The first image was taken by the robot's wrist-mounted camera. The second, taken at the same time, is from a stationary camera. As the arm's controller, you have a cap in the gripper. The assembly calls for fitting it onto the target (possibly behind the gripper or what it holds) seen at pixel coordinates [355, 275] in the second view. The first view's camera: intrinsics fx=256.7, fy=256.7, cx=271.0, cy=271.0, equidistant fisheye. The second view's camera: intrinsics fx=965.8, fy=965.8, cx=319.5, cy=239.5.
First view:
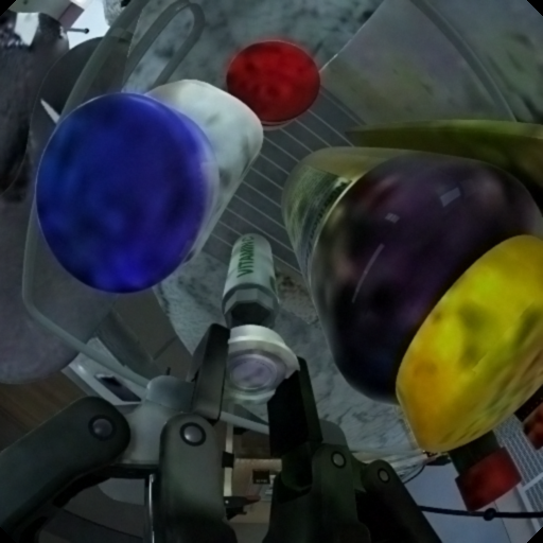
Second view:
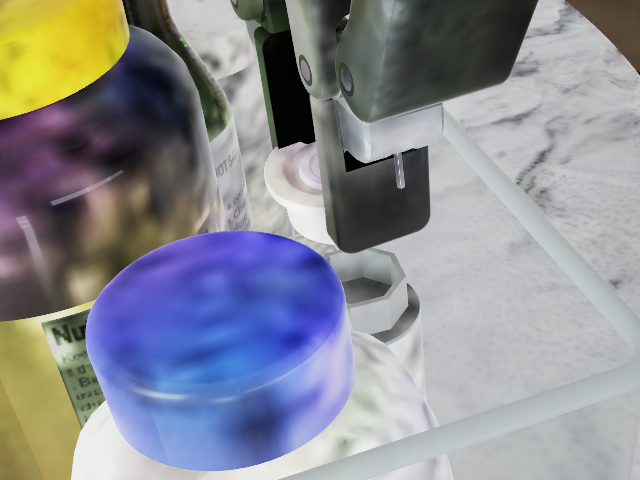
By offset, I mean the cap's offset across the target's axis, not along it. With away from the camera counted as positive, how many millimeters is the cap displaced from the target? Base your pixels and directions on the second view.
1.4 mm
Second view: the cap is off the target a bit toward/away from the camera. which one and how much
away, 1.4 mm
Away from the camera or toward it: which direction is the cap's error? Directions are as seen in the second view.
Away from the camera.
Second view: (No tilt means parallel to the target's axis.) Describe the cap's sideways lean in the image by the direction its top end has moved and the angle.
Left, 4°
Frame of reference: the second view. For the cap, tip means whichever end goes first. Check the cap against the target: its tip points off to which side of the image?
Right
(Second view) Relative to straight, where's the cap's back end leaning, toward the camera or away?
It's leaning toward the camera.
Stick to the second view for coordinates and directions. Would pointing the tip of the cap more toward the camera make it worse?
No
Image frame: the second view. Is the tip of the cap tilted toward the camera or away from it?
away
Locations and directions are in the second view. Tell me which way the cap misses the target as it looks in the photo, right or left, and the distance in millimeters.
Right, 0.8 millimeters
